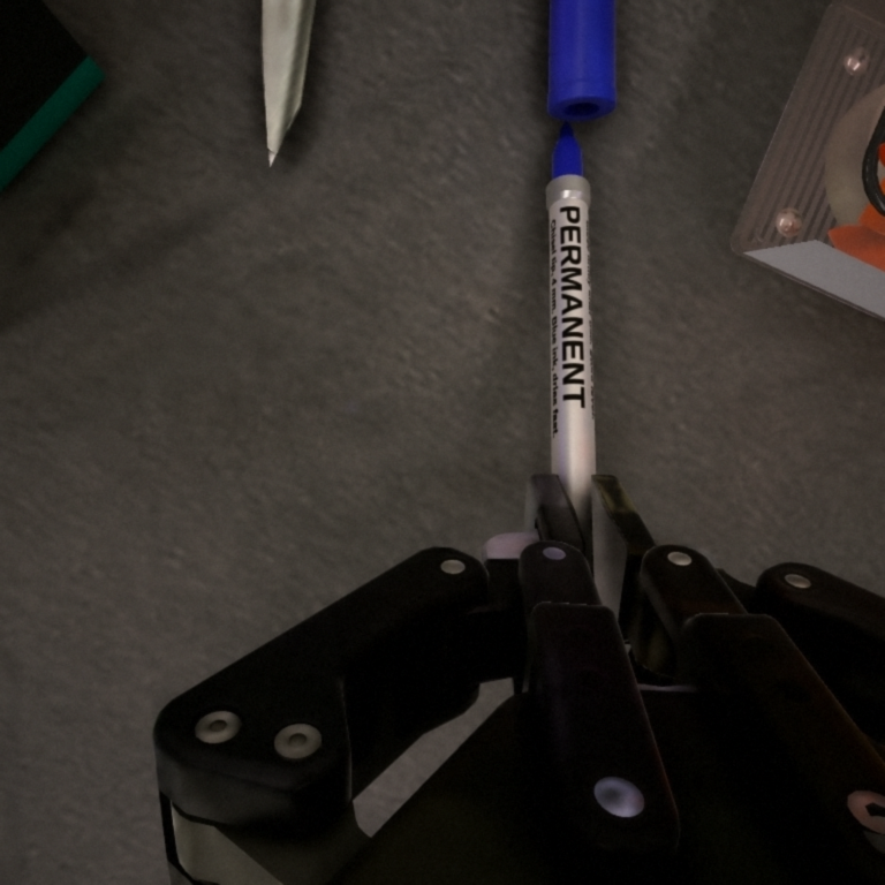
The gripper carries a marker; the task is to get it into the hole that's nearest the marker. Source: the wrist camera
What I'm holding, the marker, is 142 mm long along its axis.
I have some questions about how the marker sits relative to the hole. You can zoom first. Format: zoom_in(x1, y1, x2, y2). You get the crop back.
zoom_in(500, 90, 650, 240)
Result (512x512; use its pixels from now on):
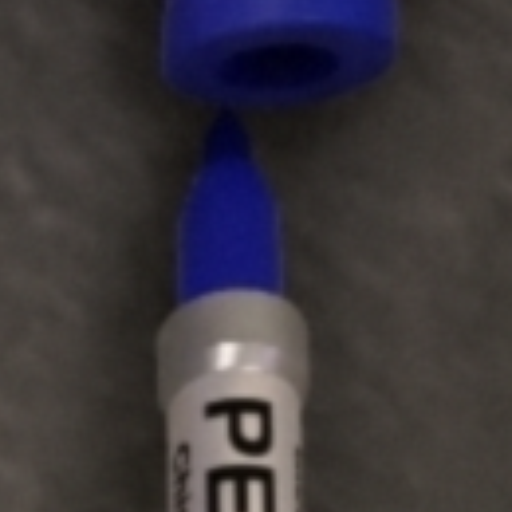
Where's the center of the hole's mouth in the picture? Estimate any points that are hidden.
(278, 67)
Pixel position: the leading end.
(226, 114)
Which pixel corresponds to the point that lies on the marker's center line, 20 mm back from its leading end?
(230, 310)
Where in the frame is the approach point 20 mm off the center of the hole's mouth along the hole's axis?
(275, 317)
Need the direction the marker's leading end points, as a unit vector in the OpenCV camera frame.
[0.04, -0.95, 0.32]
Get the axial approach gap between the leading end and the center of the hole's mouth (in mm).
2.1 mm
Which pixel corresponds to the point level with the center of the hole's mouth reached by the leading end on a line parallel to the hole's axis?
(226, 89)
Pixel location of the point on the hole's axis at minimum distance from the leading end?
(278, 94)
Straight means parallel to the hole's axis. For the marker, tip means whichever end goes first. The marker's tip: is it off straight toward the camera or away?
Away, by 24°.
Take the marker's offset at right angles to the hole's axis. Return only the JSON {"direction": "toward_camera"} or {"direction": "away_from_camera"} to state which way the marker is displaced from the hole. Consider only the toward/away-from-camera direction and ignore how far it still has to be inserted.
{"direction": "away_from_camera"}
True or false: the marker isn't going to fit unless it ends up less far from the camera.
True
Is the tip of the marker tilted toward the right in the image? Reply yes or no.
no
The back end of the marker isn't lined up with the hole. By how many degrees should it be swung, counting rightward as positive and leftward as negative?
-2°
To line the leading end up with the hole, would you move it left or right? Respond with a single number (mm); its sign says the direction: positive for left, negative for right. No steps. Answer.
-4.2
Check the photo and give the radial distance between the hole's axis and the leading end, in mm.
5.9 mm
